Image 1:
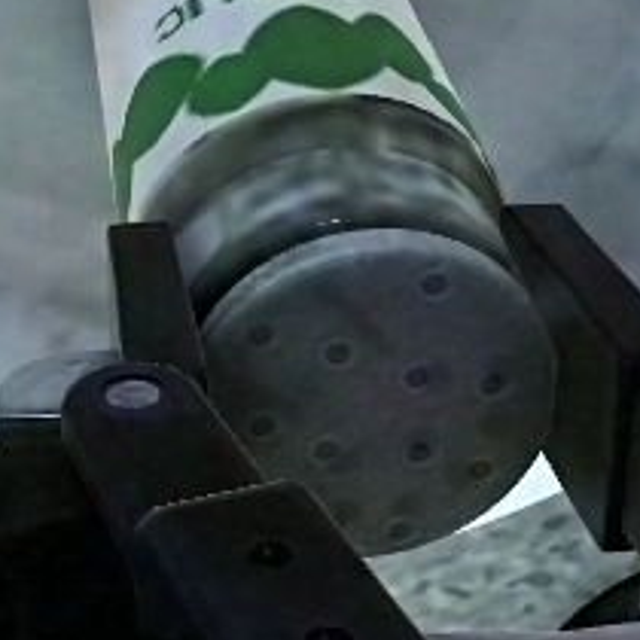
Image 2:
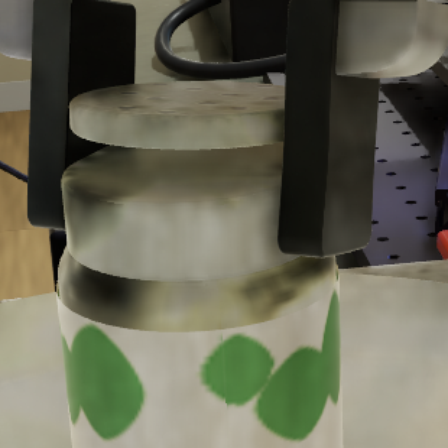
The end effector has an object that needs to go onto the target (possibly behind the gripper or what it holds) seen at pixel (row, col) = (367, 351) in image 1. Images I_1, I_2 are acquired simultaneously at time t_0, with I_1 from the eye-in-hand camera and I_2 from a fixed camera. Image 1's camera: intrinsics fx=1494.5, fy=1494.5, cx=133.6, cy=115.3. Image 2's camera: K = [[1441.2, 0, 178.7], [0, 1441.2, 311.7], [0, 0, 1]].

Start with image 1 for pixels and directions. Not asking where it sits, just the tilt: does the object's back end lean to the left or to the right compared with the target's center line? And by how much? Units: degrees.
right, 1.7°
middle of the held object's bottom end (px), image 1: (362, 385)
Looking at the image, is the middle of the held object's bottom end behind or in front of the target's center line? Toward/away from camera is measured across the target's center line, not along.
in front
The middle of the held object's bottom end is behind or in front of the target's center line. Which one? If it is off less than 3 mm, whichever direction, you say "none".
none
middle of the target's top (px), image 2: (190, 163)
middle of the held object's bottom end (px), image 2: (193, 128)
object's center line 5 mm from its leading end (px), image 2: (193, 96)
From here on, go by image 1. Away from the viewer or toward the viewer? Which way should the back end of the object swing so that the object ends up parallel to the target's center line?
away
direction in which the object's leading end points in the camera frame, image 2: [0.01, 0.96, 0.29]
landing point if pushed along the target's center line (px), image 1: (352, 353)
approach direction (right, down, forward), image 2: [0.06, 0.92, 0.38]
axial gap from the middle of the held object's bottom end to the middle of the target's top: 5.1 mm
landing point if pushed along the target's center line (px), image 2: (195, 159)
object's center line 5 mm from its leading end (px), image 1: (373, 415)
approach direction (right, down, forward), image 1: [-0.09, -0.54, 0.84]
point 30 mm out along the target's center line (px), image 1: (419, 590)
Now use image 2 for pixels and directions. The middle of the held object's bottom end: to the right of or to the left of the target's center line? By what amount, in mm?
right, 0.9 mm
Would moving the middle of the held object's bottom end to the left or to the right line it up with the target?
left
